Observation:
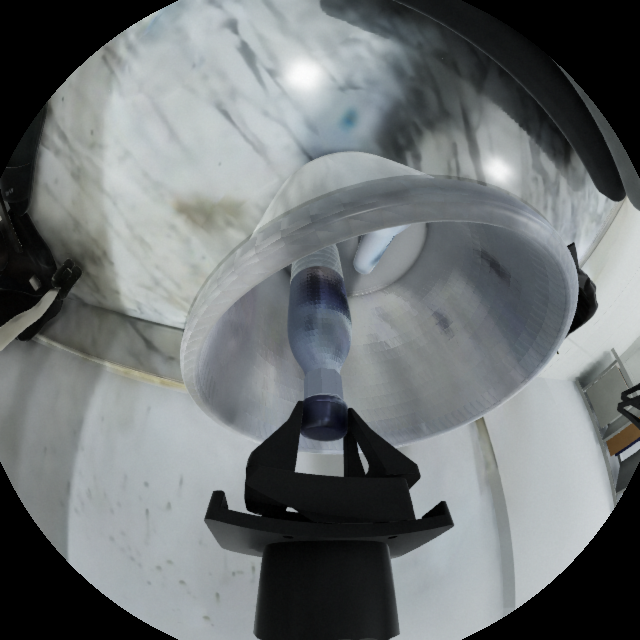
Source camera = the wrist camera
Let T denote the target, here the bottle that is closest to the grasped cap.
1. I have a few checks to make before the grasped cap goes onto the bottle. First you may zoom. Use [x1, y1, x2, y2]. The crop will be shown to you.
[280, 360, 380, 460]
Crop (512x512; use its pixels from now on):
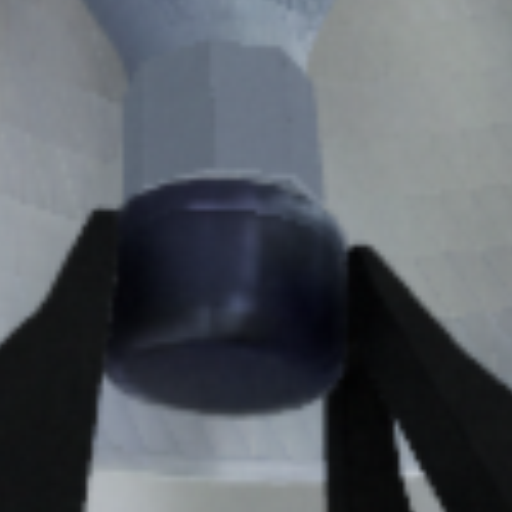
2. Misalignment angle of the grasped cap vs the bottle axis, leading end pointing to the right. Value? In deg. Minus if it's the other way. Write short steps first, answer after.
Leading end at [226, 230]
20 mm back along its center line: [219, 354]
If it were straight, that would be at [234, 360]
The difference has a component of 14.8 px to the left
At about 7.37 px/mm, that's 14.8 / 7.37 = 2.0 mm
Its tail end leans asin(2.0 / 20) = 6° that way, so its leading end points to the right
Answer: 6
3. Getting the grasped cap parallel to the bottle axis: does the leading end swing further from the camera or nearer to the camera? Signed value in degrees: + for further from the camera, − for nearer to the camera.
-7
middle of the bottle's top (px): [224, 210]
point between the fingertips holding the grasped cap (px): [225, 258]
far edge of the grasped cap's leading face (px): [228, 283]
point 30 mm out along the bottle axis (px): [236, 407]
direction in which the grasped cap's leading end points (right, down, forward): [0.06, -0.64, 0.77]
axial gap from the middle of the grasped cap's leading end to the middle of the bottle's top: 3.2 mm
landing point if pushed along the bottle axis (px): [225, 210]
